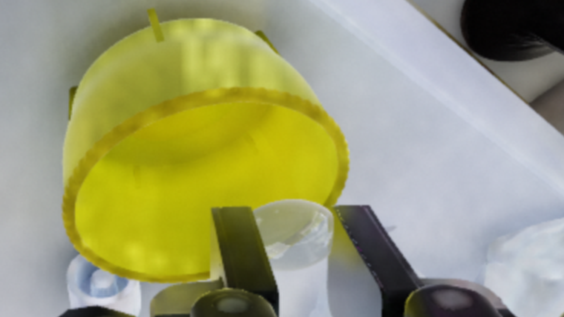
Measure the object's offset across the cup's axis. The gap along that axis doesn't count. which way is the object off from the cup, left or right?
right
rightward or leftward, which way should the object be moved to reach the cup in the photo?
leftward
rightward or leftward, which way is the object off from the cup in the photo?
rightward
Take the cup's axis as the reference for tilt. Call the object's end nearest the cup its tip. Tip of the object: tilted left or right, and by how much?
Right by 10°
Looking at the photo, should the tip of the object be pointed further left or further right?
It should be pointed further left.
